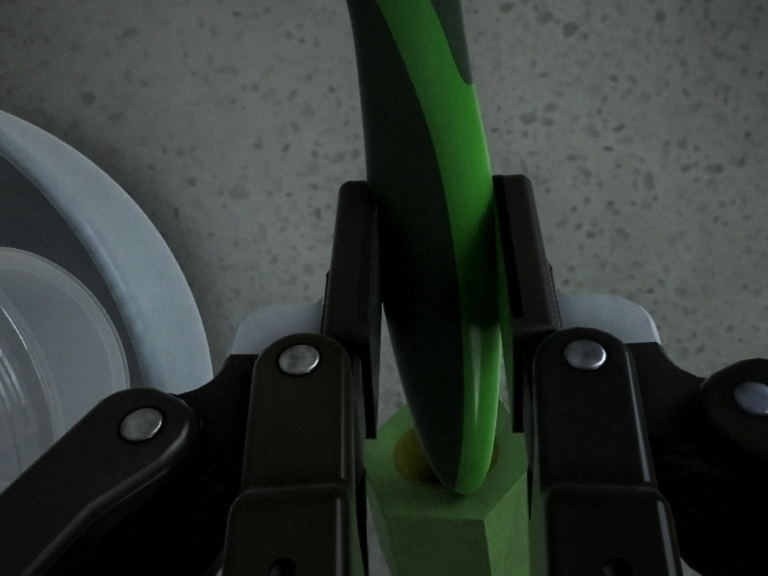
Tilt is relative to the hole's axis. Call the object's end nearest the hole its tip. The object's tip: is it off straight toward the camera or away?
Toward, by 8°.
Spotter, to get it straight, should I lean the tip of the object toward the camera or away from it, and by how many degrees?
Away from the camera, 8°
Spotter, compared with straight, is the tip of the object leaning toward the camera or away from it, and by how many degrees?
Toward the camera, 8°
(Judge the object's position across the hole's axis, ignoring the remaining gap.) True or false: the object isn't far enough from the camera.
True
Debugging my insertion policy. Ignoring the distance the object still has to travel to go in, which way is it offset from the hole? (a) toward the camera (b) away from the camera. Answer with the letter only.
a
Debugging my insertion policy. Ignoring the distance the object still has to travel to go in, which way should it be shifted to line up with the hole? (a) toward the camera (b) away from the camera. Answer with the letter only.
b
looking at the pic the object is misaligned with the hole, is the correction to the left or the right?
to the left
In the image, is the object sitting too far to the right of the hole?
Yes
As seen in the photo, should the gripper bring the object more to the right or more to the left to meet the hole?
It should bring it more to the left.
